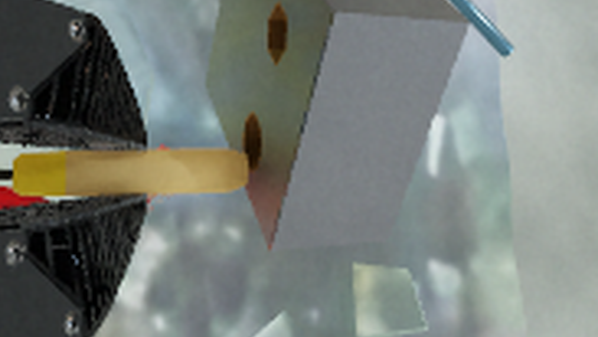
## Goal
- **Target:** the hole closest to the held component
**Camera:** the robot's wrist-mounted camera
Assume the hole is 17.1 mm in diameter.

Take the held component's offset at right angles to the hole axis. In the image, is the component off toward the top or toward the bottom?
Bottom
